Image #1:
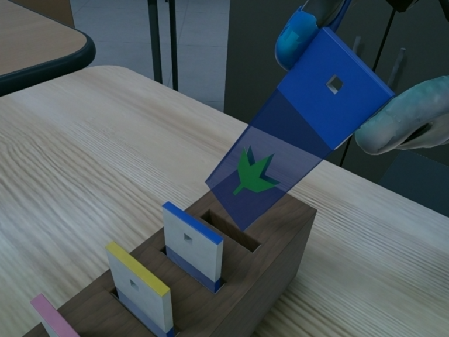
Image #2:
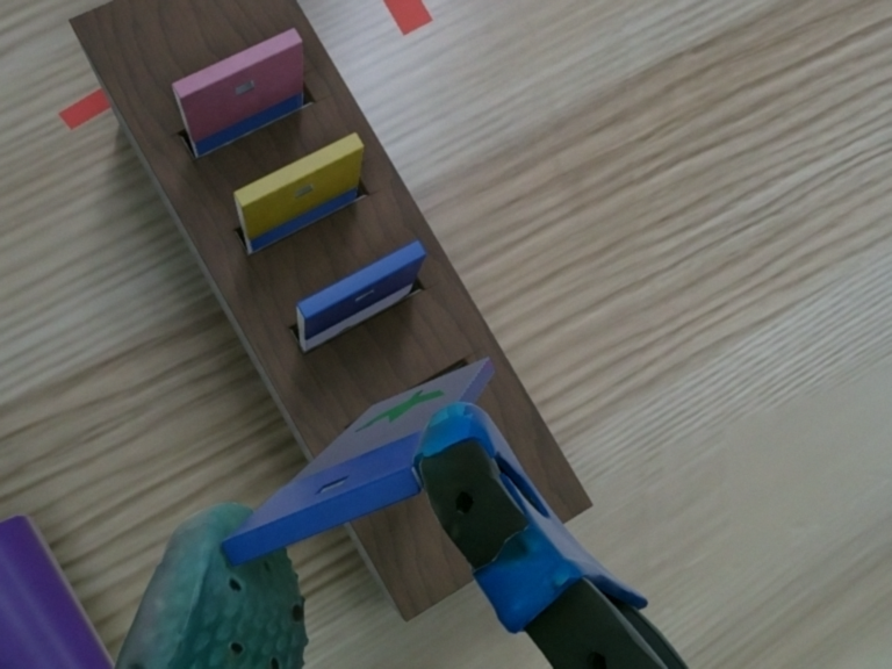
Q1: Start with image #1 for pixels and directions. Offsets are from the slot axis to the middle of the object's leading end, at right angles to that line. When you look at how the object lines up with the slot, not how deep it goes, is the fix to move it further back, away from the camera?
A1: No

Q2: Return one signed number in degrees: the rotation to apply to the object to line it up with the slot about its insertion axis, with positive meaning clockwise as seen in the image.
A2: -6.2

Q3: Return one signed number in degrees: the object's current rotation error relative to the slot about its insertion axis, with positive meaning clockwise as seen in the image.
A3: 6.2

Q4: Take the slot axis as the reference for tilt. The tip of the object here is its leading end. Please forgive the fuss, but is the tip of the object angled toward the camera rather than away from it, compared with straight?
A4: No

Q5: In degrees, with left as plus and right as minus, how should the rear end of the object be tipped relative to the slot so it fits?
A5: +24.9°

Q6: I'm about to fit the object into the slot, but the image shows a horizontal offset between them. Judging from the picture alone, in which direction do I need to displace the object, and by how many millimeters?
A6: Right, 3.0 mm.

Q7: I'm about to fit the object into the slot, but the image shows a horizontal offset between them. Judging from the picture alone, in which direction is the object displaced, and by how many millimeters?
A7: Left, 3.0 mm.
